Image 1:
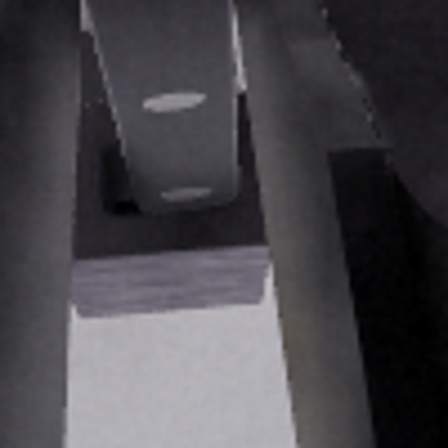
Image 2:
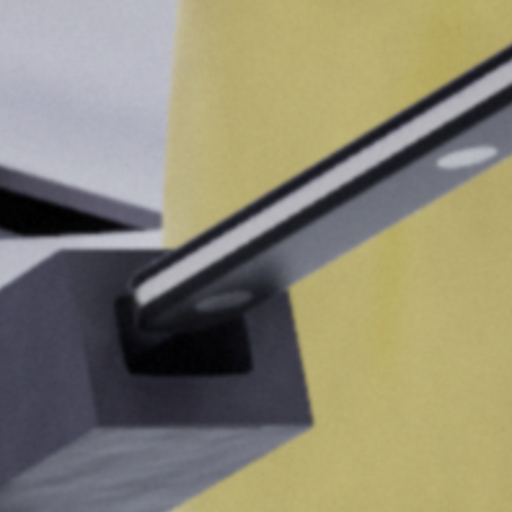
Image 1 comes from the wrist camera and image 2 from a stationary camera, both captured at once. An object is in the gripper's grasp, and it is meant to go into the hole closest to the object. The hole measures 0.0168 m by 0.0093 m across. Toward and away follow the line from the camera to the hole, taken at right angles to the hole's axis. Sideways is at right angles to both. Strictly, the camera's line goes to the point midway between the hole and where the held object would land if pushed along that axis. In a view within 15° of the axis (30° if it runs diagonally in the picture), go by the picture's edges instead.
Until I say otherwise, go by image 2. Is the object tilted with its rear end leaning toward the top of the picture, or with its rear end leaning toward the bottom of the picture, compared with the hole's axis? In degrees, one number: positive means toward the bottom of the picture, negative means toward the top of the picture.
1
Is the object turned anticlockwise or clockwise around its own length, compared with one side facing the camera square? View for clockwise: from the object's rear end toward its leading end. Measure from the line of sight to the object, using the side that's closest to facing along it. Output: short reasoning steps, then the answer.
Across its leading end, its midline runs from (153, 288) to (164, 336)
Square to the camera, that would run from (145, 290) to (171, 334)
So it's rolled about 23° clockwise
So: Clockwise
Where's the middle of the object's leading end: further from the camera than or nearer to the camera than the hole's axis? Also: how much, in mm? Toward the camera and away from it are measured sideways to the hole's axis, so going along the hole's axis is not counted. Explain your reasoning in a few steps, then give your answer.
Leading end at (158, 312), hole at (183, 335)
Gap along the axis ≈ 0.5 mm
Pushed straight in, it lands at (156, 313)
Its miss has a component of 11.8 px nearer to the camera
Scale that way ≈ 7.27 px/mm
Offset = 11.8 / 7.27 = 1.6 mm
So: Nearer, 1.6 mm
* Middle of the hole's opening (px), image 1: (163, 174)
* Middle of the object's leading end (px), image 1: (187, 190)
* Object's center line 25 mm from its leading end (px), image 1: (181, 147)
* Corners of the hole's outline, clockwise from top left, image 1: (97, 144), (223, 134), (229, 205), (101, 215)
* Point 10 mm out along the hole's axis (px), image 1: (161, 158)
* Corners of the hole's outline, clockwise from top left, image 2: (111, 294), (240, 294), (255, 375), (126, 376)
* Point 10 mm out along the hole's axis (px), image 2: (231, 305)
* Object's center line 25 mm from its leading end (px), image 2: (282, 238)
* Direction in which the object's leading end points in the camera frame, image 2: [-0.53, 0.32, 0.79]
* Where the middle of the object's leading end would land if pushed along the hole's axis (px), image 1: (187, 191)
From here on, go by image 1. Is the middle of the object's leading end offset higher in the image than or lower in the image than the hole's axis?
Lower
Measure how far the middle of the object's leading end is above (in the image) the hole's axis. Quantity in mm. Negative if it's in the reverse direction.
-2.2
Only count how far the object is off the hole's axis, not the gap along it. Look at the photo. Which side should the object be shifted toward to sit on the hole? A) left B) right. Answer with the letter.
A
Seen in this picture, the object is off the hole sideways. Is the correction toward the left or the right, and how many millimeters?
Toward the left, 3.2 mm
